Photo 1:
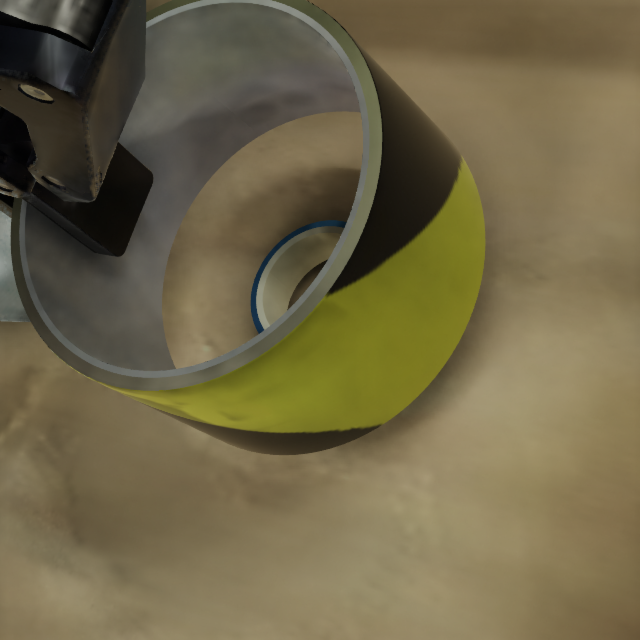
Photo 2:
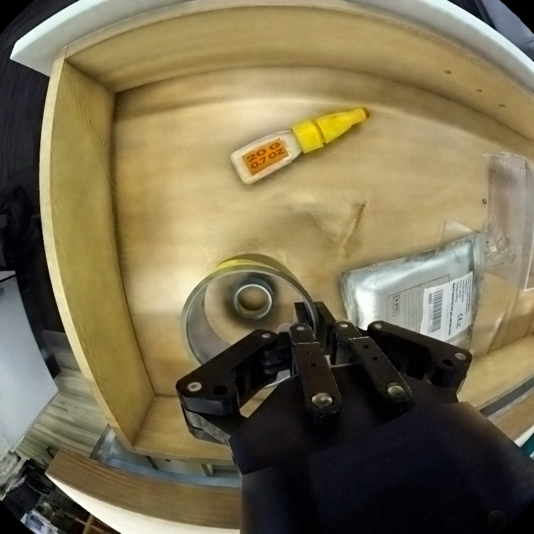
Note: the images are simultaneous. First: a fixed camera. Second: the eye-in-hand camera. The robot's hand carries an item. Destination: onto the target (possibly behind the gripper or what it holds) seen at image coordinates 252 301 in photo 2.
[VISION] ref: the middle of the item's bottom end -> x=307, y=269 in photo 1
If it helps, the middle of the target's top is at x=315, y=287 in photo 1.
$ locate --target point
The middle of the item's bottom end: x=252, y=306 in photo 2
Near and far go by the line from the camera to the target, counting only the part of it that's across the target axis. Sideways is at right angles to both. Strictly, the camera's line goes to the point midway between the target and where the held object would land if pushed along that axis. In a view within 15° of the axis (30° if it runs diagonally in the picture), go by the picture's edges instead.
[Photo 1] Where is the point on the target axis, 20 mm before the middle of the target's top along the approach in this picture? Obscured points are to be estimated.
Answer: x=276, y=250
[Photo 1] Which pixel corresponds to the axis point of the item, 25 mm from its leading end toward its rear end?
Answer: x=253, y=230
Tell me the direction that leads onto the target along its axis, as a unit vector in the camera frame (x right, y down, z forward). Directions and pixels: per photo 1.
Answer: [0.43, 0.38, 0.82]
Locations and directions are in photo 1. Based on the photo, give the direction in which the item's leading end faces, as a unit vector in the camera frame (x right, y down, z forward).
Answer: [0.46, 0.31, 0.84]
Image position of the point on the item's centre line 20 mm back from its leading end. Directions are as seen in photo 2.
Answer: x=251, y=316
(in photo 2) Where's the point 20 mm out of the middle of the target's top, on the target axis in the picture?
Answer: x=252, y=312
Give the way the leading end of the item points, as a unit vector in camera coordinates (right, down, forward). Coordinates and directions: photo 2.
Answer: [-0.02, -0.17, 0.98]
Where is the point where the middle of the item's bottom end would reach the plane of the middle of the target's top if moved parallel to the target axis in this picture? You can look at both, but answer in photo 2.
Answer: x=252, y=303
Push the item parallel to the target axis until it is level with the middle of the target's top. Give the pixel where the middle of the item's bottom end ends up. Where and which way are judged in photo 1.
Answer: x=319, y=280
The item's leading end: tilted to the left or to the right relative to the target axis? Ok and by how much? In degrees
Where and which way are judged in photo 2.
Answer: 1° right
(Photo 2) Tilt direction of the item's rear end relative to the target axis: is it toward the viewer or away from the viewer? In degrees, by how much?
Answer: 5° toward
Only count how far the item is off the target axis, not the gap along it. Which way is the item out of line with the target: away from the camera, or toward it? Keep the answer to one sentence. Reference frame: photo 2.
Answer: It is out of line away from the camera.
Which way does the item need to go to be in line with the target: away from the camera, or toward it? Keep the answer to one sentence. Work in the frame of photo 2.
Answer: It needs to go toward the camera.
